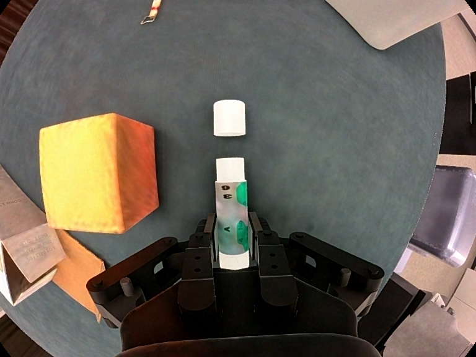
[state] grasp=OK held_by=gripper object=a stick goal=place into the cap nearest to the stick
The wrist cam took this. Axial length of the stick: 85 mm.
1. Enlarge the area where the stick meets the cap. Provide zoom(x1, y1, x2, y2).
zoom(150, 80, 320, 250)
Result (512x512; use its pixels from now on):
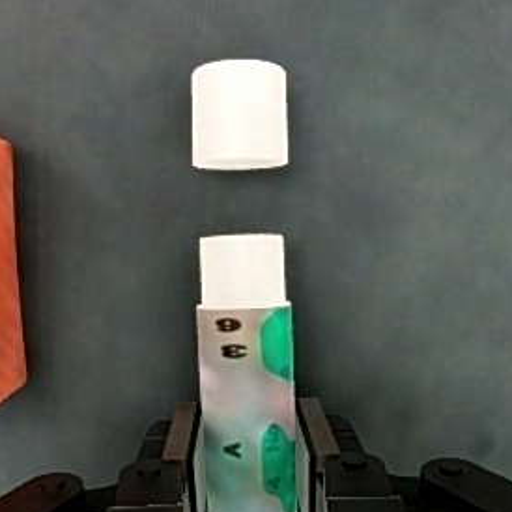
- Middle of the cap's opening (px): (240, 164)
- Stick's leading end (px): (241, 237)
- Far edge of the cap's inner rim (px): (240, 168)
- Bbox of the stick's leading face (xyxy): [200, 234, 282, 240]
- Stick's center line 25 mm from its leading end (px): (245, 339)
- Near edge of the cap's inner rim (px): (240, 158)
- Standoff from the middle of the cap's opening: 18.3 mm
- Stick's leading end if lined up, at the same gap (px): (242, 237)
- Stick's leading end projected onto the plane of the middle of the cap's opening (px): (239, 162)
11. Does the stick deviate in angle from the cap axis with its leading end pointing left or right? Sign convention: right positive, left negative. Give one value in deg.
-1
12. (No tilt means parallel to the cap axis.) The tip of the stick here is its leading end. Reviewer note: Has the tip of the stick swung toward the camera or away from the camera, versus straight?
The tip has swung 4° away from the camera.
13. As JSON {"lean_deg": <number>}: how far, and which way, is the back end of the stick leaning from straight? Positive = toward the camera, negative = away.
{"lean_deg": 4}
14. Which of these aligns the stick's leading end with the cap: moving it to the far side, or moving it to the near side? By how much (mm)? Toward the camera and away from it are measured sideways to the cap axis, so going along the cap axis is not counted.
Unclear from this view: probably between 2.0 mm to the near side and 15.0 mm to the far side. A closer look or another angle would help.
